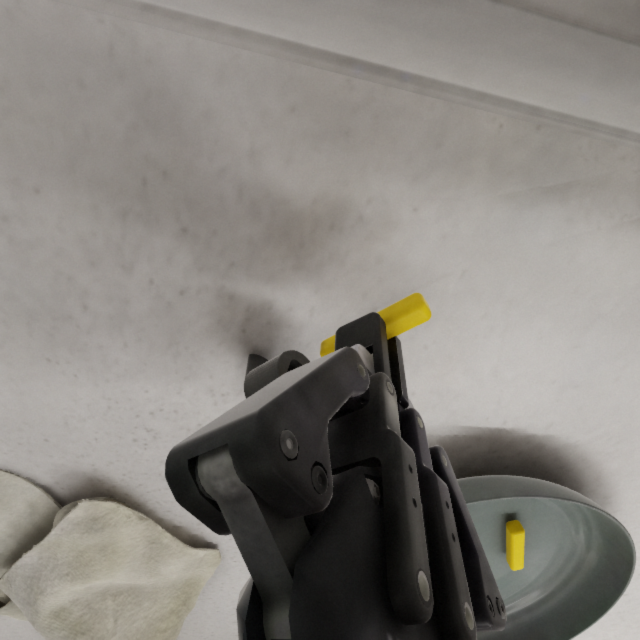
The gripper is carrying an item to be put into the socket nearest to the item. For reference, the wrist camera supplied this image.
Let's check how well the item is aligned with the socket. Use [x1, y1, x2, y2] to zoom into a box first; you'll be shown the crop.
[260, 260, 440, 440]
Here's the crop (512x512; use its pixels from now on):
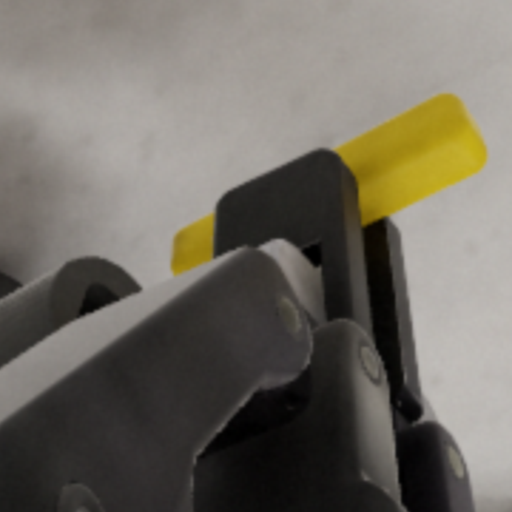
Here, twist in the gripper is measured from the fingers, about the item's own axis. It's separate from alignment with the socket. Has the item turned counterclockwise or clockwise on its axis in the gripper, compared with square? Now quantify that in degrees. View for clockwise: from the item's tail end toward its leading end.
clockwise, 3 degrees
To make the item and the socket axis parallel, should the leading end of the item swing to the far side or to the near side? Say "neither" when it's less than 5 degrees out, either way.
far side
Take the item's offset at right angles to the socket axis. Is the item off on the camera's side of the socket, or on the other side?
the other side
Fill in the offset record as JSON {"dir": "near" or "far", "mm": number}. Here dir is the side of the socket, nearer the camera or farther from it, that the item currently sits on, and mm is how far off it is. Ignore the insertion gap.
{"dir": "far", "mm": 2.5}
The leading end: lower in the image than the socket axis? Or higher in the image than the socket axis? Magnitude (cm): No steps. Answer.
higher, 0.26 cm
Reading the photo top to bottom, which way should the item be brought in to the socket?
Toward the bottom
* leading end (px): (183, 272)
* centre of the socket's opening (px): (109, 325)
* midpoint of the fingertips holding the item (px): (304, 212)
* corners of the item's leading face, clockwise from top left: (166, 232), (200, 270), (199, 312), (163, 273)
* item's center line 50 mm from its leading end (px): (458, 132)
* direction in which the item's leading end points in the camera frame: [-0.82, 0.45, 0.36]
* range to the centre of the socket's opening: 19.2 cm
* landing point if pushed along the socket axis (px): (111, 308)
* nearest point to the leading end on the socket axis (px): (181, 290)
